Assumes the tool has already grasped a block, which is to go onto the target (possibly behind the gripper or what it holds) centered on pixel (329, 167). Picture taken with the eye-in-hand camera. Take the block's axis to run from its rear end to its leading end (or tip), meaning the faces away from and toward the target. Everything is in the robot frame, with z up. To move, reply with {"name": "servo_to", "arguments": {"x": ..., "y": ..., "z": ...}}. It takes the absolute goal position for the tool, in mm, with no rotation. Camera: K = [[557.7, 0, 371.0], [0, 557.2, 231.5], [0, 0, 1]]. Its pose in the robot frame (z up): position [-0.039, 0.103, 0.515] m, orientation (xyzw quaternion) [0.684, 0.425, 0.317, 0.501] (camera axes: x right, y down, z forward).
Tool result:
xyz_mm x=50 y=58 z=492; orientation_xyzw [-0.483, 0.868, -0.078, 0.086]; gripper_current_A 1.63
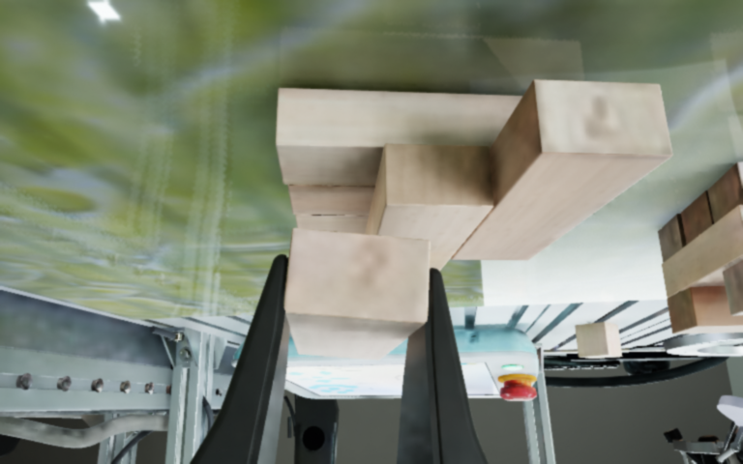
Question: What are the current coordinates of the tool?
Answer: x=50 y=58 z=492
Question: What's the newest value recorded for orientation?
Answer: [-0.483, 0.868, -0.078, 0.086]
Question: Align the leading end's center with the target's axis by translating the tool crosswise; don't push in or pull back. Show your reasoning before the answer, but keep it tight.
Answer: Now at x=50 y=58 z=492
Move by x=-4 y=-4 z=0
x: 50 - 4 = 46
y: 58 - 4 = 54
z: 492 + 0 = 492
Answer: {"name": "servo_to", "arguments": {"x": 46, "y": 54, "z": 492}}
